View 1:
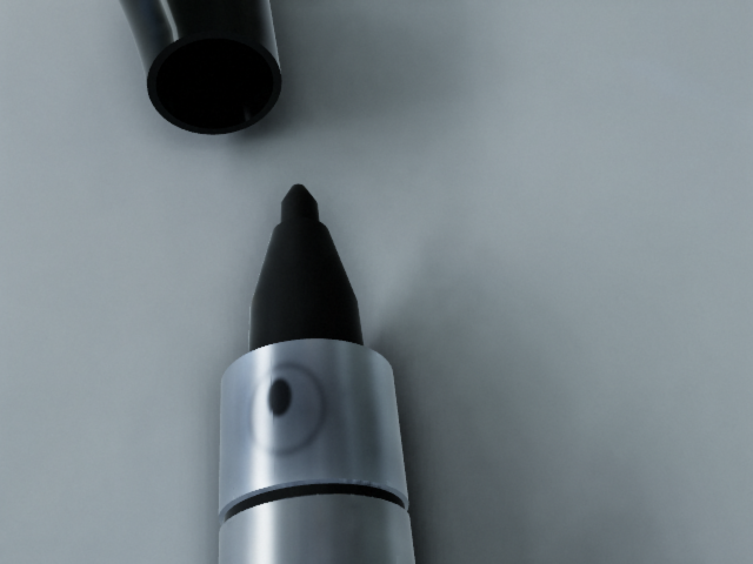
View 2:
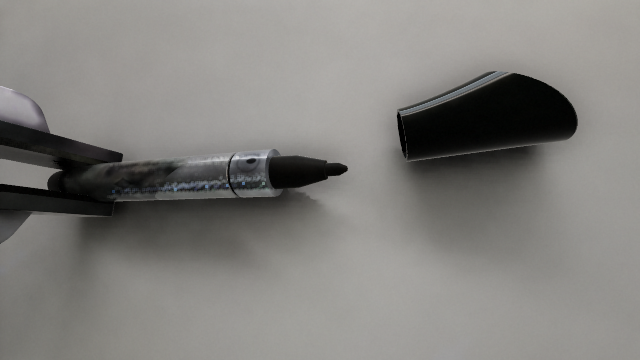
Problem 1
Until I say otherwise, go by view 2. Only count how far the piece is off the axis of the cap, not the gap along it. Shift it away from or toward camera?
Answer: Away
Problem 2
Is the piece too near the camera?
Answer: Yes
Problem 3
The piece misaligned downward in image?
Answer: Yes
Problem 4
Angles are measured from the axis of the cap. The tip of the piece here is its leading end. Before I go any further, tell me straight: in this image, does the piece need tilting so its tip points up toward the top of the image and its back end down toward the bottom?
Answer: Yes
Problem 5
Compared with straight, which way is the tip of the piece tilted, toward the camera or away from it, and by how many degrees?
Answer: Toward the camera, 2.2°
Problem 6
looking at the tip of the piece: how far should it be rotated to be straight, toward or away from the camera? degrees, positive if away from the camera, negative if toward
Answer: +2.2°
